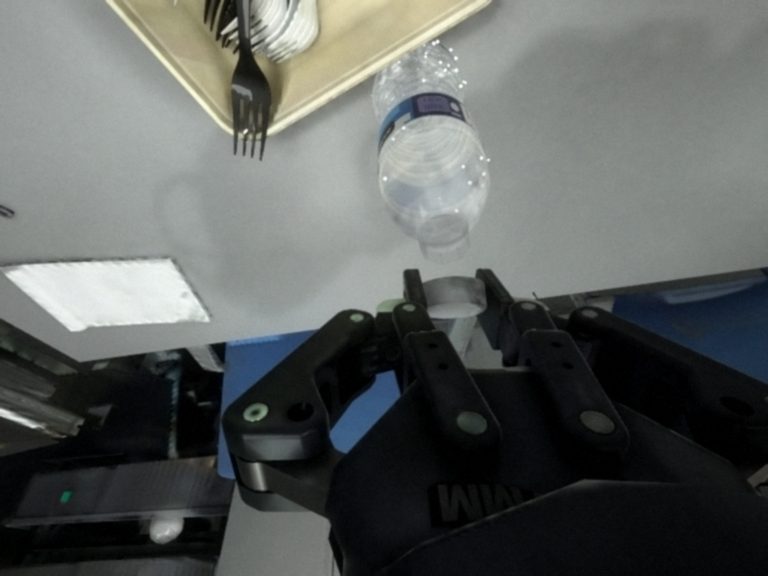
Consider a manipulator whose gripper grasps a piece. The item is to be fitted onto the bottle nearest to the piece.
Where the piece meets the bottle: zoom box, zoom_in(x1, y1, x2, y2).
zoom_in(380, 210, 520, 350)
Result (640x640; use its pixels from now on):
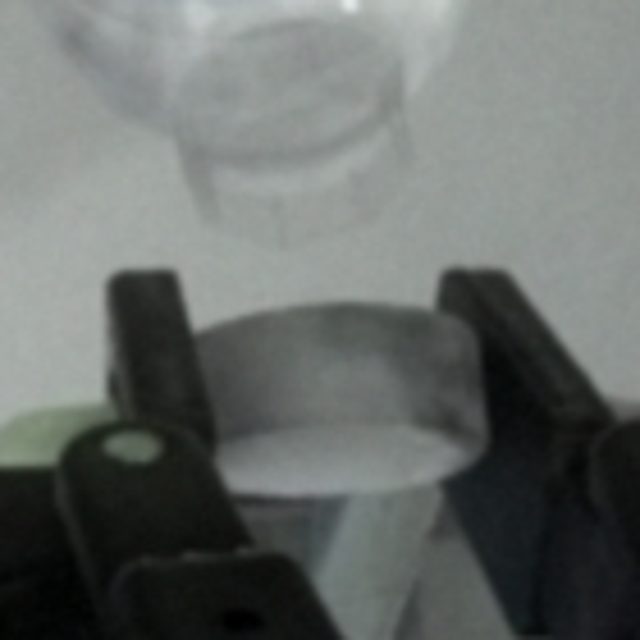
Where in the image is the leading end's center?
[320, 346]
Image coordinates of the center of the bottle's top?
[299, 168]
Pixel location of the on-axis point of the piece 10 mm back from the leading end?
[328, 446]
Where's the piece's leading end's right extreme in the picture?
[477, 333]
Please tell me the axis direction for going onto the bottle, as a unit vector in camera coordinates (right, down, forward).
[-0.02, -0.77, 0.64]
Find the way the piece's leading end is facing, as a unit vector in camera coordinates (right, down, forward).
[-0.02, -0.96, 0.29]
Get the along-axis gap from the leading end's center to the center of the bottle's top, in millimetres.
20.2
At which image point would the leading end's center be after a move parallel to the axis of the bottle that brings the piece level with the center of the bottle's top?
[294, 200]
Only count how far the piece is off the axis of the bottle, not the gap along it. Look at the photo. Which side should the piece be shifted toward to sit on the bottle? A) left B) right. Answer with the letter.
B
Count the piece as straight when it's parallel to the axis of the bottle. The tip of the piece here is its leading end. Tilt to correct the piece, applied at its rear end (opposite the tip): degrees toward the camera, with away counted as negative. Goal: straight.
23°
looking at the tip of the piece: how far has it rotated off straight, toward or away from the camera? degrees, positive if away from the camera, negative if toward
-23°
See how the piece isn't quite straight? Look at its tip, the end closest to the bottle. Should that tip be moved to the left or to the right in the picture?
Left
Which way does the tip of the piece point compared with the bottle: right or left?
Right
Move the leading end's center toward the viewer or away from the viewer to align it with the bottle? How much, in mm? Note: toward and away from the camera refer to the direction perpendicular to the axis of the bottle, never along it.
4.5 mm toward
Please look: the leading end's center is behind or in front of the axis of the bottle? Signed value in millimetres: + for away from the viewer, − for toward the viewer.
4.5
